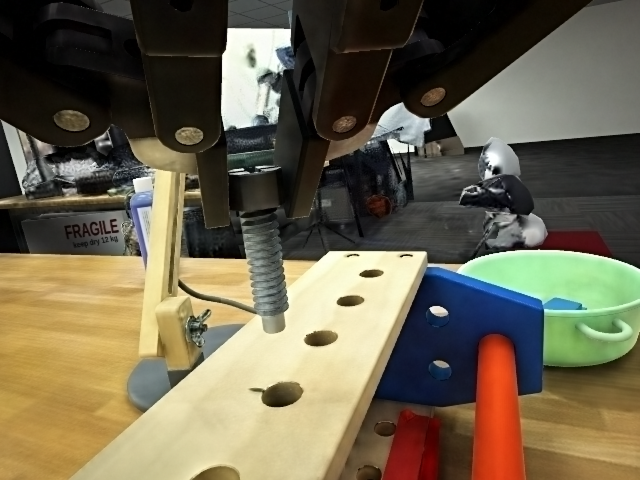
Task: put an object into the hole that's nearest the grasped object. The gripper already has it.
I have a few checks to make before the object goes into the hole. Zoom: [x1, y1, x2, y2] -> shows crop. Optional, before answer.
[160, 190, 440, 470]
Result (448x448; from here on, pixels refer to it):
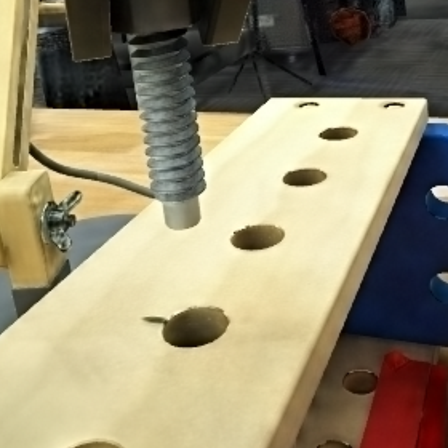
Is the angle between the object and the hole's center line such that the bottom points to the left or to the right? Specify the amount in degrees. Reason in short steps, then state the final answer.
Bottom at [183, 222]
30 mm back along its center line: [163, 80]
If it were straight, that would be at [161, 79]
The difference has a component of 2.5 px to the right
At about 5.31 px/mm, that's 2.5 / 5.31 = 0.5 mm
Its top leans asin(0.5 / 30) = 1° that way, so its bottom points to the left
Answer: 1° left
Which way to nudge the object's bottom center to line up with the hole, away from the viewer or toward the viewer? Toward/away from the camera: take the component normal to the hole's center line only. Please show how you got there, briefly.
Bottom at [183, 222], hole at [195, 325]
Gap along the axis ≈ 26.1 mm
Pushed straight in, it lands at [200, 334]
Its miss has a component of 9.4 px toward the viewer
Scale that way ≈ 2.76 px/mm
Offset = 9.4 / 2.76 = 3.4 mm
Answer: away
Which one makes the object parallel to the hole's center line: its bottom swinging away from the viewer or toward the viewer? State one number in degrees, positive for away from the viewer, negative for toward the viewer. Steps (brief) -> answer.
Bottom at [183, 222]
30 mm back along its center line: [163, 80]
If it were straight, that would be at [161, 79]
The difference has a component of 0.9 px toward the viewer
At about 1.24 px/mm, that's 0.9 / 1.24 = 0.7 mm
Its top leans asin(0.7 / 30) = 1° that way, so its bottom points away from the viewer
Answer: -1
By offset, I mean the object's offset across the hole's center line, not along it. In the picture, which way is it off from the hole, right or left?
right
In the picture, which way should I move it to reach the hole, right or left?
left
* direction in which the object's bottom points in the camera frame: [0.10, 0.96, 0.27]
